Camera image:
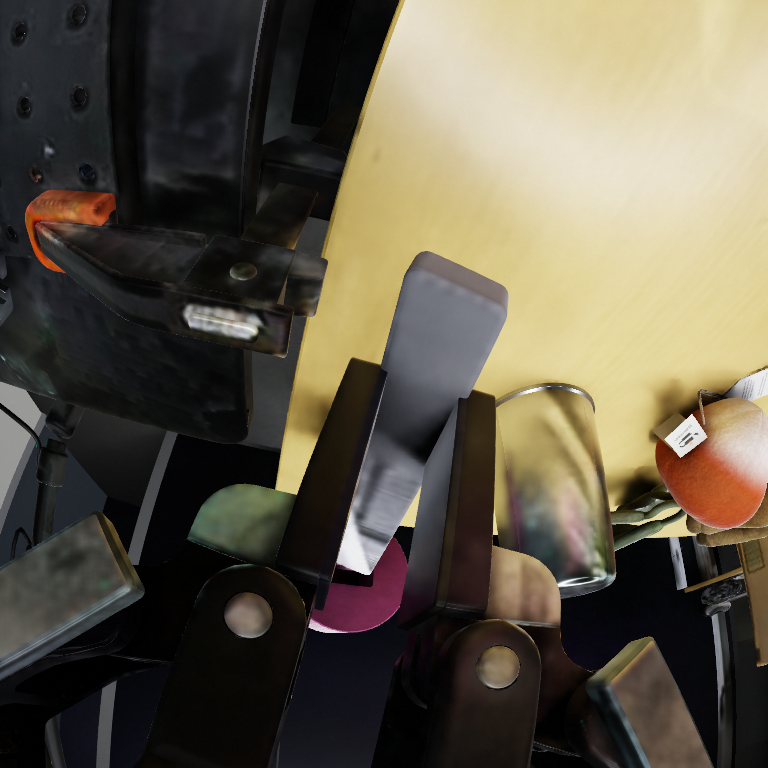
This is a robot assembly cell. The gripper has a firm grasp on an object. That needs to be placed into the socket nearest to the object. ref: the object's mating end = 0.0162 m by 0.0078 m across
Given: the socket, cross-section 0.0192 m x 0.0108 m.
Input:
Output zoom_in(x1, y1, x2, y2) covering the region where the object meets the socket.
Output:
zoom_in(300, 500, 420, 620)
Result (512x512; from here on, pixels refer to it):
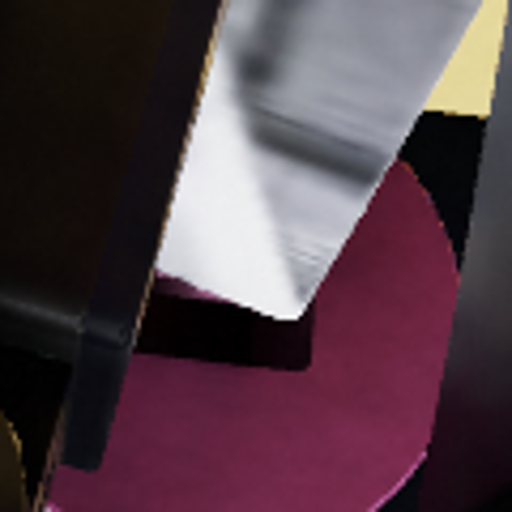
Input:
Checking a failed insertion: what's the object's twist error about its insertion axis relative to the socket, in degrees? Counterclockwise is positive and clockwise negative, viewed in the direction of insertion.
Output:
-16°
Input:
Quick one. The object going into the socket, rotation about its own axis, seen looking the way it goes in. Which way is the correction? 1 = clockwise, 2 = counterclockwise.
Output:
2
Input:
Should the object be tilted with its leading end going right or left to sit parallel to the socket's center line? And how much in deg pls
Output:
Left, 5 deg
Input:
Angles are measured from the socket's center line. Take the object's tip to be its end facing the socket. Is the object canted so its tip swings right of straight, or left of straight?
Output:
Right
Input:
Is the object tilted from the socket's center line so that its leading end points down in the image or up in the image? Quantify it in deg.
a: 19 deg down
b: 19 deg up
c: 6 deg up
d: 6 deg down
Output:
d
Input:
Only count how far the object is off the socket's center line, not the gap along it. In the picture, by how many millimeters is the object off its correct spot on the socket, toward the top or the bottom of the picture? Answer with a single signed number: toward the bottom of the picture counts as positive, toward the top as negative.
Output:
-4 mm
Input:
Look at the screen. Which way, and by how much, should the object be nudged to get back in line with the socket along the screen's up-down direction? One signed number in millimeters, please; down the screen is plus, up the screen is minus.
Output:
+4 mm
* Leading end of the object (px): (228, 260)
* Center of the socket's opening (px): (212, 305)
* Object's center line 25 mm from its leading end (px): (268, 169)
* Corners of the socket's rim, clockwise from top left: (114, 235), (317, 262), (310, 373), (102, 348)
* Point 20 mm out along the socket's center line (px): (263, 267)
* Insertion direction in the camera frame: [-0.28, 0.58, 0.76]
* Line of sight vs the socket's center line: 15 deg
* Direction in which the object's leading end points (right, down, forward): [-0.19, 0.68, 0.71]
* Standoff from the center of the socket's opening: 1 mm
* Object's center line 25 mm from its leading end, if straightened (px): (297, 202)
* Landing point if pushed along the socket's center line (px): (226, 262)
